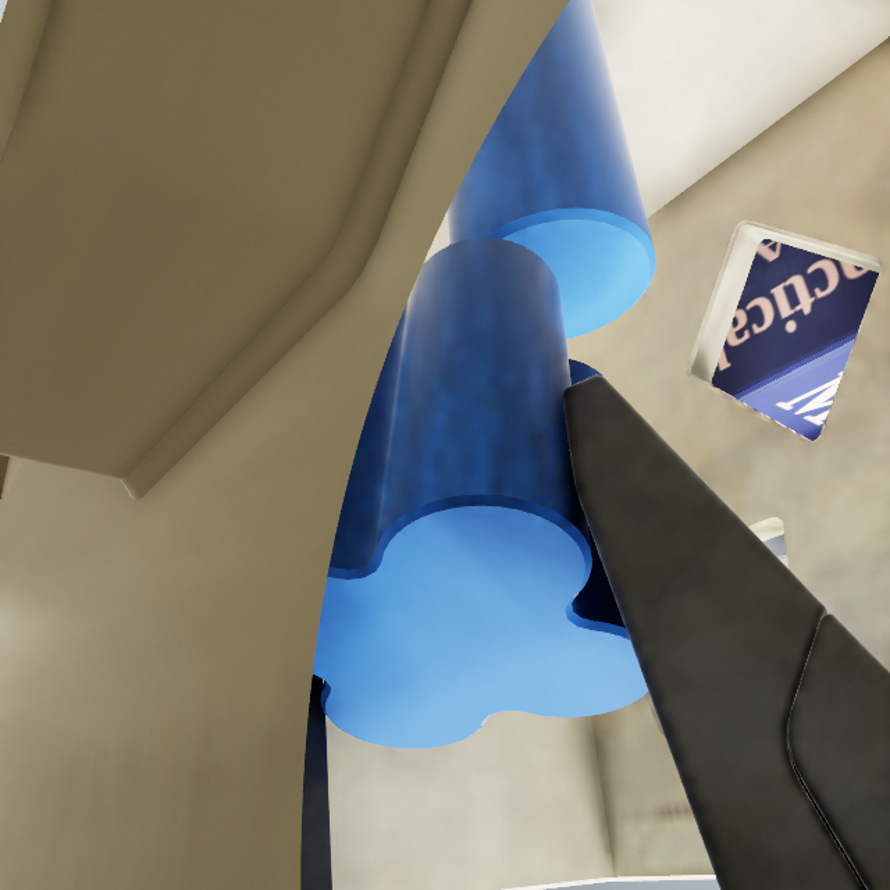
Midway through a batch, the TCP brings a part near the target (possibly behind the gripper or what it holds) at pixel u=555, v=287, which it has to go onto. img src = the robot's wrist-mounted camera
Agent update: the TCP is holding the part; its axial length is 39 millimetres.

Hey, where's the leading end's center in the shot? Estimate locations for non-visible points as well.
(452, 383)
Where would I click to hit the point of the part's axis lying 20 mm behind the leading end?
(446, 498)
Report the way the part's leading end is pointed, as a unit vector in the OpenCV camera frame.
[0.04, -0.70, 0.72]
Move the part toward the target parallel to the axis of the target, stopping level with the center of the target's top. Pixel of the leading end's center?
(444, 283)
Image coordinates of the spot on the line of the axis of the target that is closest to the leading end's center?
(572, 386)
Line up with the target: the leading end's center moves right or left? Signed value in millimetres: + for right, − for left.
15.5
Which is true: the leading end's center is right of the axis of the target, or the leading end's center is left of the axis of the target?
Left
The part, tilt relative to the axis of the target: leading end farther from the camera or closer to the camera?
Farther
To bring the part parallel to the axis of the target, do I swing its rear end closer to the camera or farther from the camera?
Farther
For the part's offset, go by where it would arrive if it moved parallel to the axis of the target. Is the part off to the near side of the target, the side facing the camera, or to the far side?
near
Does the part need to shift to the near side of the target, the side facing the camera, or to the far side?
far
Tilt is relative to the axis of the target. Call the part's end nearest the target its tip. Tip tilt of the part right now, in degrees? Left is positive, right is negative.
-3.4°
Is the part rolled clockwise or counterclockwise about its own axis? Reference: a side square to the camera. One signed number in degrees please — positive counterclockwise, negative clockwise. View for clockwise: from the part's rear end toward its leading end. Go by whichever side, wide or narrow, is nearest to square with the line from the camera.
30.5
